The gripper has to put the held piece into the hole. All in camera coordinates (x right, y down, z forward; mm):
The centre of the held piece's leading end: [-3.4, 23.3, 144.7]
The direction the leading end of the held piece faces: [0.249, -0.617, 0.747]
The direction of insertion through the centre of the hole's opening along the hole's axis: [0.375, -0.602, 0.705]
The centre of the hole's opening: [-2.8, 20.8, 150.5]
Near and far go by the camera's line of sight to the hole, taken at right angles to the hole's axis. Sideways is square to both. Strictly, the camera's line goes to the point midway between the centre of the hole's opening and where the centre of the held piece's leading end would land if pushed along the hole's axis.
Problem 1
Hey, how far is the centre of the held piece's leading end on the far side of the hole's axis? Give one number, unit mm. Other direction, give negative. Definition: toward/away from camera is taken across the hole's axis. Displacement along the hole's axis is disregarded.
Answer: -2.3

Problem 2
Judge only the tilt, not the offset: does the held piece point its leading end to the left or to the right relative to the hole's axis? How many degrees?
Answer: Left, 7°

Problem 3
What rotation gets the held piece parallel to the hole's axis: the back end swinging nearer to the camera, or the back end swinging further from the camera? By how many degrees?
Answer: Further, 3°

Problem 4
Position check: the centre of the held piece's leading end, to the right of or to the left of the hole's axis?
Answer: Right
